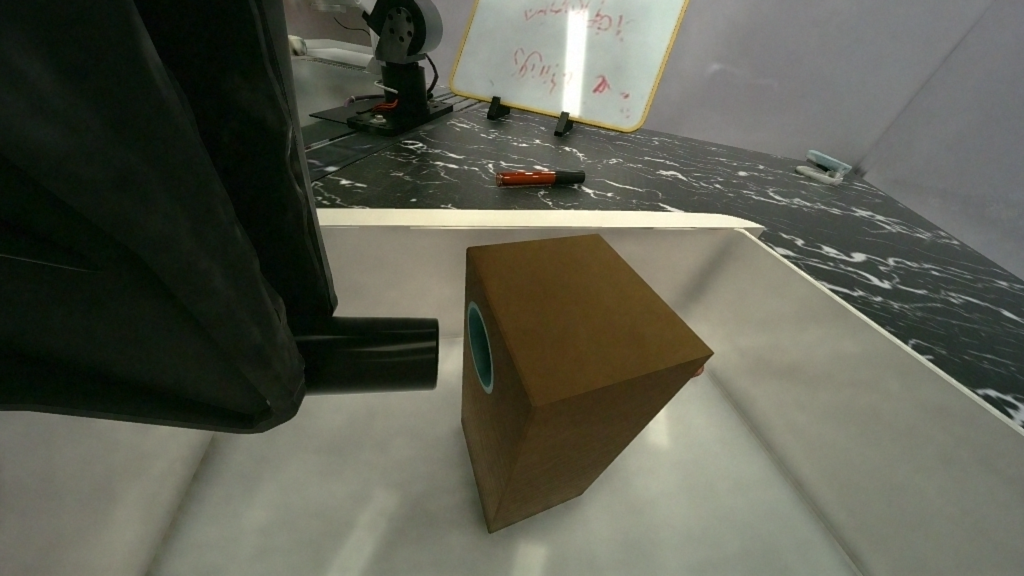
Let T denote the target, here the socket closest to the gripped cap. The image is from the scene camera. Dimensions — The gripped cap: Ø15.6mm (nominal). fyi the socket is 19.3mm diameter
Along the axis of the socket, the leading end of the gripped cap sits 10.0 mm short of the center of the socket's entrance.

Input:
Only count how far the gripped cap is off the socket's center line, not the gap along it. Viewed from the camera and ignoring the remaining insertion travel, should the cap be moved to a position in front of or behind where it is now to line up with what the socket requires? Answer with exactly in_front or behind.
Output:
behind
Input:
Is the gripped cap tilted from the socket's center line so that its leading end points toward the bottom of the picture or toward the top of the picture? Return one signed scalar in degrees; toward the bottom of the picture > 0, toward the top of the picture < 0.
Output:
11.3
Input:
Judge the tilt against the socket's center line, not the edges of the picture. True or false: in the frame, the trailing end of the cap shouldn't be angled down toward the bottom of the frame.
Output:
False
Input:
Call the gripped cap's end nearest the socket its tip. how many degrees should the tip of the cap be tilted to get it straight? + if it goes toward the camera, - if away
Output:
-1.9°
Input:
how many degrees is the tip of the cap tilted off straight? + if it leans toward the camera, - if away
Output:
+1.9°
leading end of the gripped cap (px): (437, 353)
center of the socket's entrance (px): (479, 346)
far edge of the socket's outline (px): (471, 348)
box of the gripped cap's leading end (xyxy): [435, 318, 439, 390]
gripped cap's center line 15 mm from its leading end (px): (363, 354)
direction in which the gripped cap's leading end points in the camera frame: [0.96, 0.04, 0.27]
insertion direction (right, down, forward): [0.93, -0.15, 0.33]
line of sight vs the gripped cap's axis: 87.7 deg
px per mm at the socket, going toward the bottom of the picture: 4.2
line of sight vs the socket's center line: 78.4 deg
